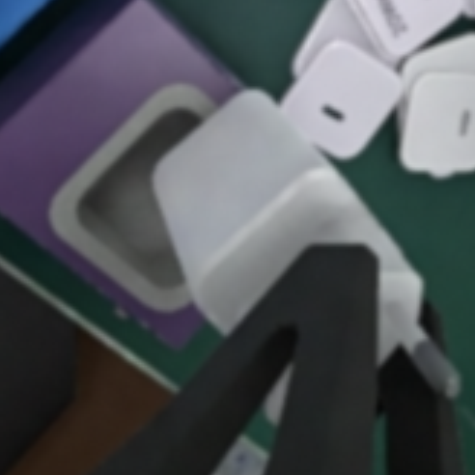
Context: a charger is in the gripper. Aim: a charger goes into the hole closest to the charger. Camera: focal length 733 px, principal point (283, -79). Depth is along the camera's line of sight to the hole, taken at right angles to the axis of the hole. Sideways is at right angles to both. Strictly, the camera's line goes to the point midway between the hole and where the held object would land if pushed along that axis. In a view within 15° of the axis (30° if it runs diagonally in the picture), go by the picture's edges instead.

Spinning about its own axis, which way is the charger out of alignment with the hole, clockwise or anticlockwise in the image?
It's out clockwise.
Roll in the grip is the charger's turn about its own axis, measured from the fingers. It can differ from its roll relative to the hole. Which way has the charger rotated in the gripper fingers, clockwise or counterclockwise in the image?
Clockwise
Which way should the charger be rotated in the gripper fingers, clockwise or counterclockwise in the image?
Counterclockwise
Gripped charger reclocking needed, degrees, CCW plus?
+7°
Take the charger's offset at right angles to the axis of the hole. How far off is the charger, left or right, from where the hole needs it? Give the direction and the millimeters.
15.8 mm right
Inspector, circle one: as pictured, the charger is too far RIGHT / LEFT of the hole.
Right
